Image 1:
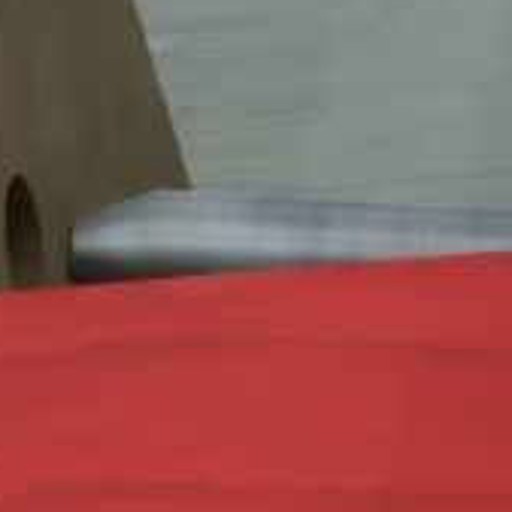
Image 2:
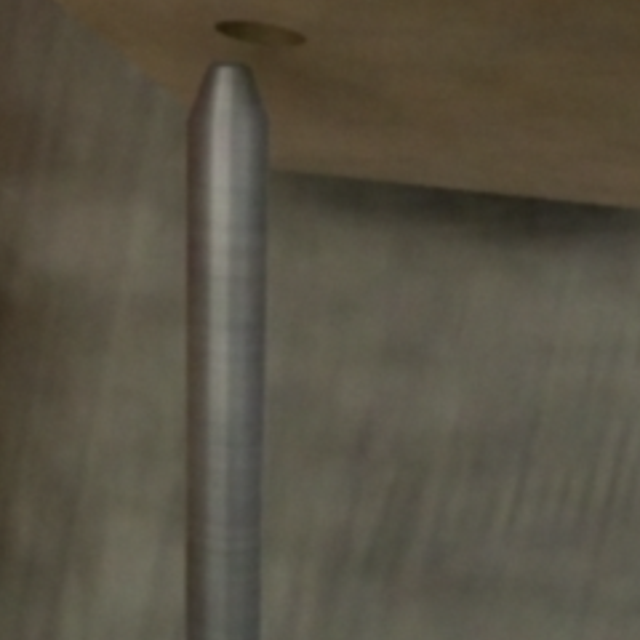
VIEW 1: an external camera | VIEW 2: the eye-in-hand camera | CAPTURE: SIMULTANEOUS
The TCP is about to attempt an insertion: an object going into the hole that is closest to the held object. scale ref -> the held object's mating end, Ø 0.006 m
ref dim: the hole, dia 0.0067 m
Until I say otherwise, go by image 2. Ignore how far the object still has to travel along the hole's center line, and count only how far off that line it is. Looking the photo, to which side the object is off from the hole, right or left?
Left
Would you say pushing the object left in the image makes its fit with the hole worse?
Yes
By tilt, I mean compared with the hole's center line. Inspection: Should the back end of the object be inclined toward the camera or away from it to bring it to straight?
The back end should be inclined 13° toward the camera.
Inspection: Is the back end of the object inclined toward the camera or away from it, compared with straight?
The back end is inclined 13° away from the camera.
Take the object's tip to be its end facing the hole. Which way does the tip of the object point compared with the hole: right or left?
Left
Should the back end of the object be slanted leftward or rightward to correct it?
It should be slanted leftward.
